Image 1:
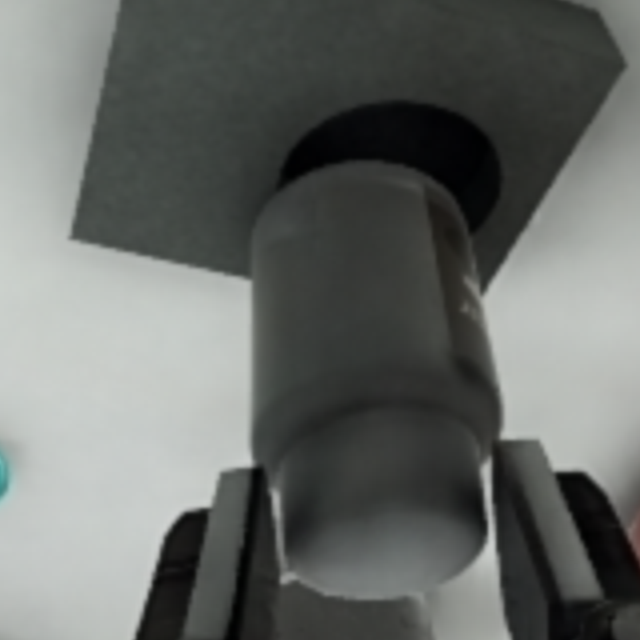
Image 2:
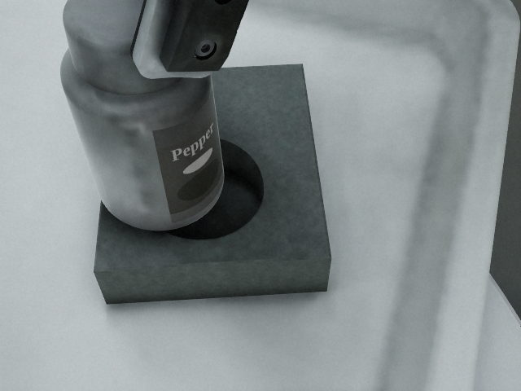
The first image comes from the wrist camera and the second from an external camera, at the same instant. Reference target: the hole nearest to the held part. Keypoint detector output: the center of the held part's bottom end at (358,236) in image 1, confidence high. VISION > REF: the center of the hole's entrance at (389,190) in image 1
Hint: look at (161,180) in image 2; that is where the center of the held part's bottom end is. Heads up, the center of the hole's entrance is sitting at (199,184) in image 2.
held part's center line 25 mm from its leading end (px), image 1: (366,324)
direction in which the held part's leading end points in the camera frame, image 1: [-0.08, -0.65, 0.75]
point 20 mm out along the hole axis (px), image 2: (194,145)
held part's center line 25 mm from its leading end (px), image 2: (151,129)
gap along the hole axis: 1 mm
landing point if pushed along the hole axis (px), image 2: (161,181)
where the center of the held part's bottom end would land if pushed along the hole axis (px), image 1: (358,233)
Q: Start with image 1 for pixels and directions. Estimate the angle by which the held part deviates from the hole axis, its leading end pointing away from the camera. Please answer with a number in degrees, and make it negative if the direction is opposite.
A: 0
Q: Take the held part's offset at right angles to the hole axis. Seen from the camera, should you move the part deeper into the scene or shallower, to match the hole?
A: Shallower
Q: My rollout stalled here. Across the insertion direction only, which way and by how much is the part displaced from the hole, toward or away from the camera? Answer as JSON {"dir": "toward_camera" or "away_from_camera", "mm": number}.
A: {"dir": "away_from_camera", "mm": 11}
